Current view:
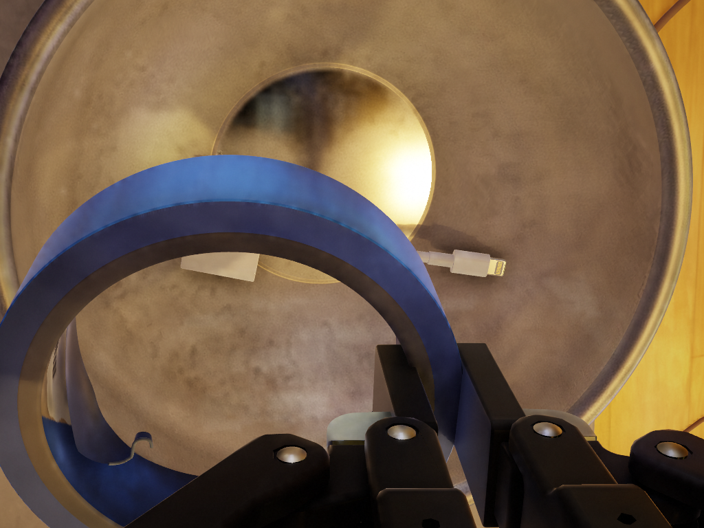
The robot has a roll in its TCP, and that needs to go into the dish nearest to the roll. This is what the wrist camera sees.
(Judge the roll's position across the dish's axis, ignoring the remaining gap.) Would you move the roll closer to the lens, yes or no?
Yes

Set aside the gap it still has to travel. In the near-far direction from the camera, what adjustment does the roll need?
Move it nearer the camera.

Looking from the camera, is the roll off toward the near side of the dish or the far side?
Far side

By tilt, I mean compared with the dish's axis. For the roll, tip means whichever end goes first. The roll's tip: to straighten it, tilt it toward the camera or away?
Away, by 5°.

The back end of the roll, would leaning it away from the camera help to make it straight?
No

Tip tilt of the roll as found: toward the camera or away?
As found, the tip is tilted 5° toward the camera.

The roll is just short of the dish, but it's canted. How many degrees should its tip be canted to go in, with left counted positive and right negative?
+2°

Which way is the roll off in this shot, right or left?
It's off to the left.

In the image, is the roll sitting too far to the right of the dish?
No
